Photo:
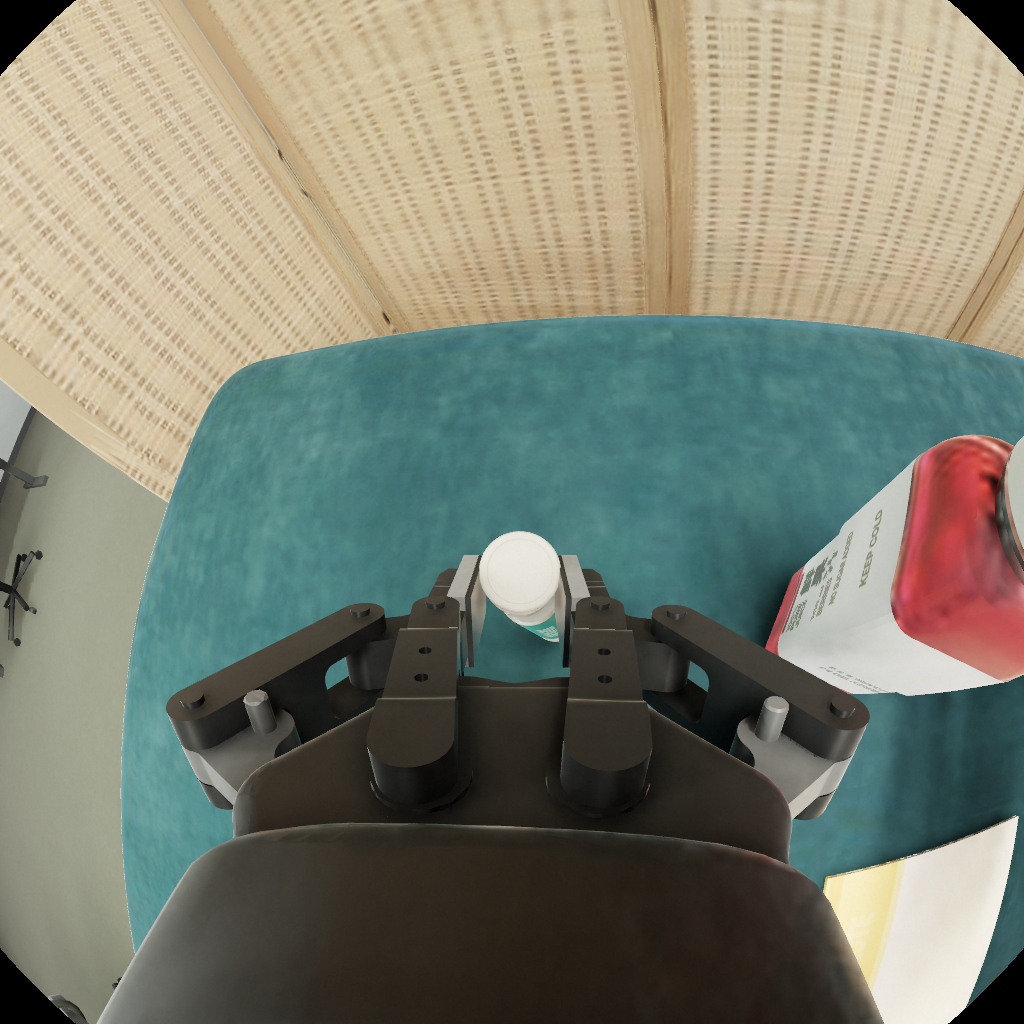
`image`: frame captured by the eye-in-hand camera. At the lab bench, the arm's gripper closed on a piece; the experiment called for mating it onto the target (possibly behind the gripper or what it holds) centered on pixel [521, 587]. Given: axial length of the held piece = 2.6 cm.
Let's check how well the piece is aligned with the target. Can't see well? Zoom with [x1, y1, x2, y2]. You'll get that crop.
[440, 530, 580, 670]
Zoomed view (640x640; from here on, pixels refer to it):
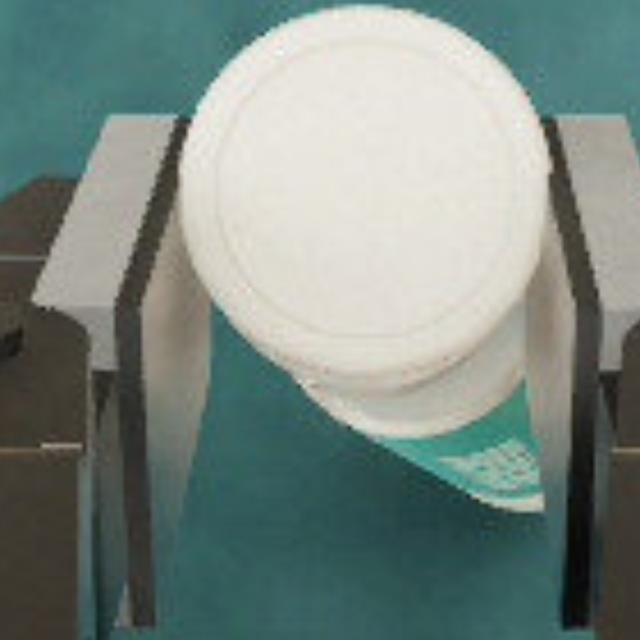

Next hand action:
Tilt the piece's rear end 13° left and 7° toward the top of the picture, pivoting on its leading end. Shift the piece 1.8 mm toward the bottom of the picture. Then slide it straight on.
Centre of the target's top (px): [373, 264]
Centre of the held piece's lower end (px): [364, 231]
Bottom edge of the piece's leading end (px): [365, 390]
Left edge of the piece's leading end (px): [204, 235]
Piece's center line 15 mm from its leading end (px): [365, 207]
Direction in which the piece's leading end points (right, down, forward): [0.02, 0.26, 0.97]
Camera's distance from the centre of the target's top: 17.0 cm
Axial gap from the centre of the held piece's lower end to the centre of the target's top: 3.8 mm
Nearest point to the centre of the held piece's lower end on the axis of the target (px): [362, 253]
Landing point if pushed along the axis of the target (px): [375, 241]
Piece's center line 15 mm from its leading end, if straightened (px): [316, 184]
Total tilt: 15°
